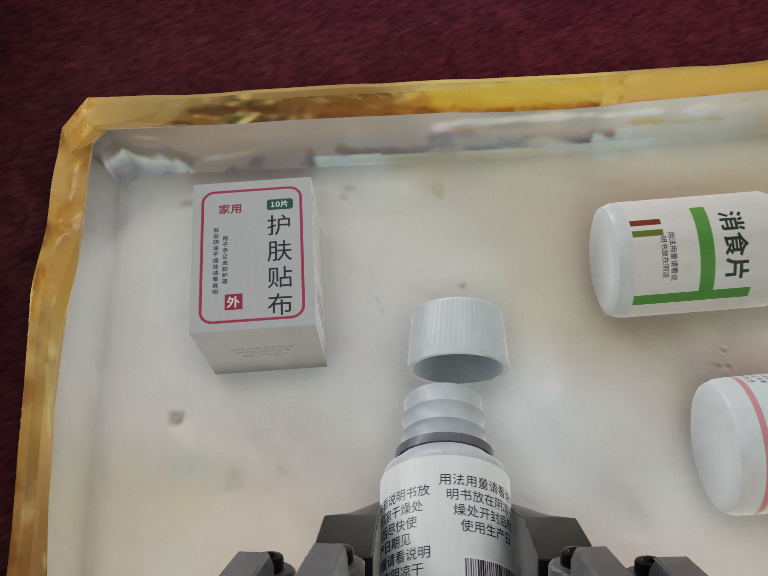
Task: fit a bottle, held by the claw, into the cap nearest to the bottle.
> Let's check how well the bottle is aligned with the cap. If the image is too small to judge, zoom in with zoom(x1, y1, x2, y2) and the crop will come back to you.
zoom(310, 196, 690, 576)
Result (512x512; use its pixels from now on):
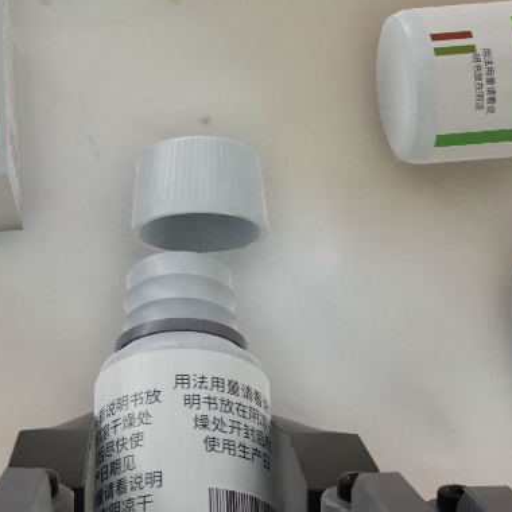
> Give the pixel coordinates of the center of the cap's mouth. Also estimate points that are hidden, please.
[199, 233]
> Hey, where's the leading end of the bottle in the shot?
[178, 279]
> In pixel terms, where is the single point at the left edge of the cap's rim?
[137, 234]
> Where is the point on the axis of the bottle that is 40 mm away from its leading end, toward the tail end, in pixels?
[183, 468]
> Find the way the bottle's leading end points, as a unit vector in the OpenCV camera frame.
[0.02, -0.79, 0.62]
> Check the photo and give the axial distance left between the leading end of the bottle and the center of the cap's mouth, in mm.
9.7 mm
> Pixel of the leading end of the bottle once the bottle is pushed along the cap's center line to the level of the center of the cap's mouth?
[178, 233]
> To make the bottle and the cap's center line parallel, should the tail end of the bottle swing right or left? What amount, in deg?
Left, 1°
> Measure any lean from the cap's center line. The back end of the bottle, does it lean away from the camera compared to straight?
No
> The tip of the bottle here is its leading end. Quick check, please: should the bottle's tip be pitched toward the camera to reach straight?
Yes
